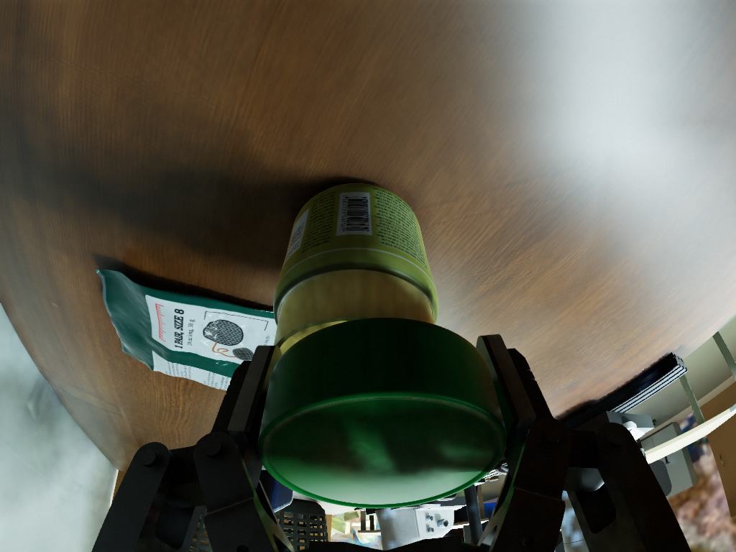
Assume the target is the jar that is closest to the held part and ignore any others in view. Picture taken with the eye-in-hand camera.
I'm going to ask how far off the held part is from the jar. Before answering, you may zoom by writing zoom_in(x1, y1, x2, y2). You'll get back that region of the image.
zoom_in(190, 142, 600, 552)
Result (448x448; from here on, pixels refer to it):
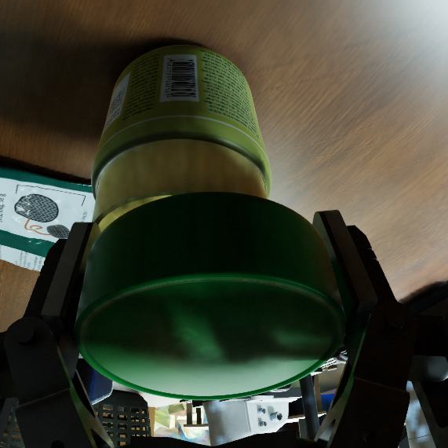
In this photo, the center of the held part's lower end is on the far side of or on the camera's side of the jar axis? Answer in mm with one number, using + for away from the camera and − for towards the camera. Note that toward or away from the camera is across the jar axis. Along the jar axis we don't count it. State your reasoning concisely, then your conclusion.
Leading end at x=208, y=285, jar at x=181, y=247
Gap along the axis ≈ 19.5 mm
Pushed straight on, it lands at x=206, y=228
Its miss has a component of 18.8 px towards the camera
Scale that way ≈ 1.6 px/mm
Offset = 18.8 / 1.6 = 11.8 mm
Answer: -11.8
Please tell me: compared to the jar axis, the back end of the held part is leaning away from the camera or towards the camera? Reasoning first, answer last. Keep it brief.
If it were straight, the held part would be seen about 66° from end-on
It's seen about 53° from end-on
Its back end leans 66 - 53 = 13° towards the camera, so its leading end points away from the camera
Answer: towards
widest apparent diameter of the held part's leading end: 241 px
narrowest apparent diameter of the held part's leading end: 151 px
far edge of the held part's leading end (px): x=206, y=342
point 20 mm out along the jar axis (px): x=181, y=303
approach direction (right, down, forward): [-0.02, -0.70, 0.71]
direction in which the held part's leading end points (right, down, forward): [0.00, -0.52, 0.85]
